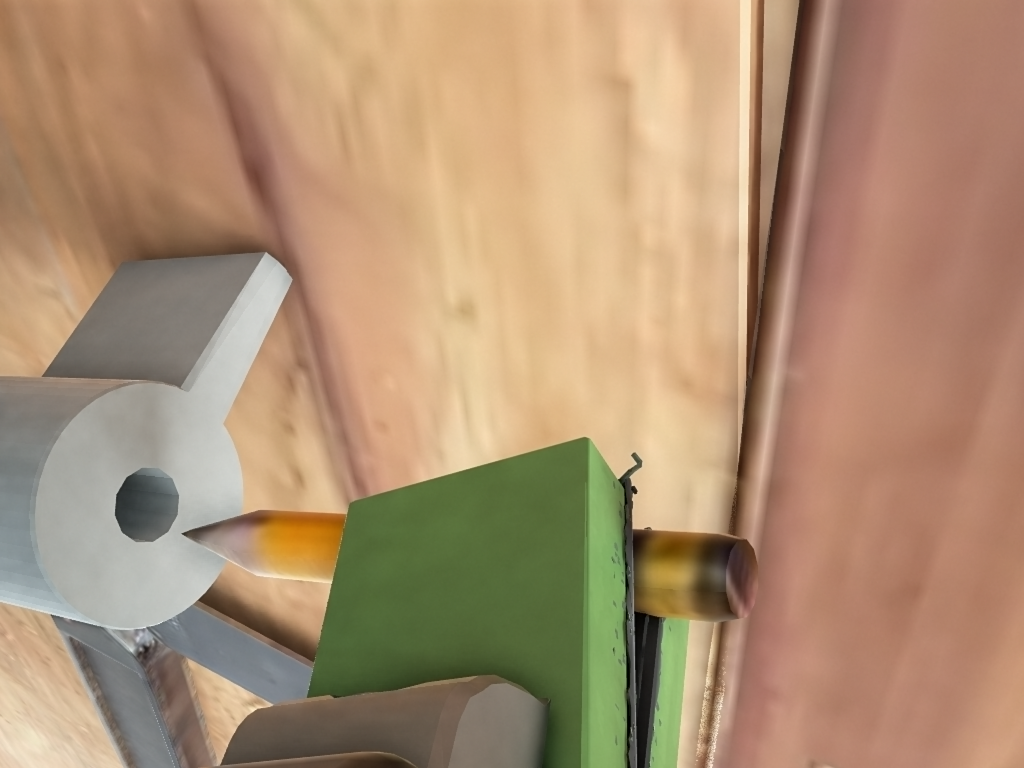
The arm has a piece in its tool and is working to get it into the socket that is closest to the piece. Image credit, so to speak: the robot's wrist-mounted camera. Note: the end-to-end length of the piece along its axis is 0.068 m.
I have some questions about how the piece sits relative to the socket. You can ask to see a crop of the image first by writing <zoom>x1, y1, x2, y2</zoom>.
<zoom>0, 270, 390, 660</zoom>
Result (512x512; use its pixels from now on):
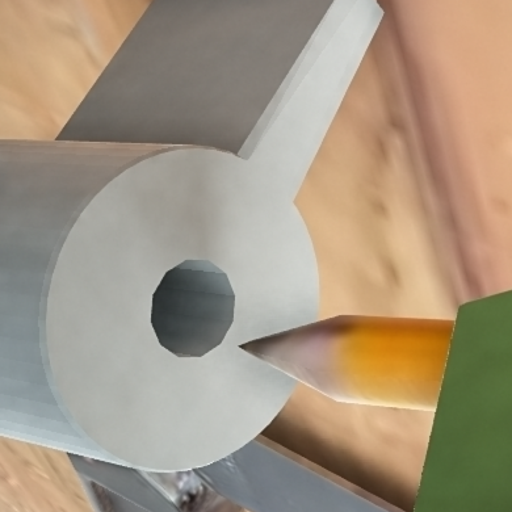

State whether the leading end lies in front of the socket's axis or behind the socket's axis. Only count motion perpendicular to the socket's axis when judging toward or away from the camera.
Behind

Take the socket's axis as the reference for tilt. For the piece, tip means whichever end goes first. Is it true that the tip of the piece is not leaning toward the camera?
No

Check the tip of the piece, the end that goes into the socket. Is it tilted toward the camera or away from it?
Toward the camera

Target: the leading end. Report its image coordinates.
[237, 346]

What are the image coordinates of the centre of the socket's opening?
[193, 308]

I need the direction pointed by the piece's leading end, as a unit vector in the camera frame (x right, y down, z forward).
[-0.82, 0.02, 0.57]

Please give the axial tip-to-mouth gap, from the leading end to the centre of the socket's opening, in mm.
4.3

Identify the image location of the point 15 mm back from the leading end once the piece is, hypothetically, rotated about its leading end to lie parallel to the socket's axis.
[355, 364]

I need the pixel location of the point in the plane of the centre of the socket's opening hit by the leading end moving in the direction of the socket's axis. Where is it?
[207, 341]

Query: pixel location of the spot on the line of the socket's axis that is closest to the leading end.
[224, 312]

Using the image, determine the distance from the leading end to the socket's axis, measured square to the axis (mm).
3.3
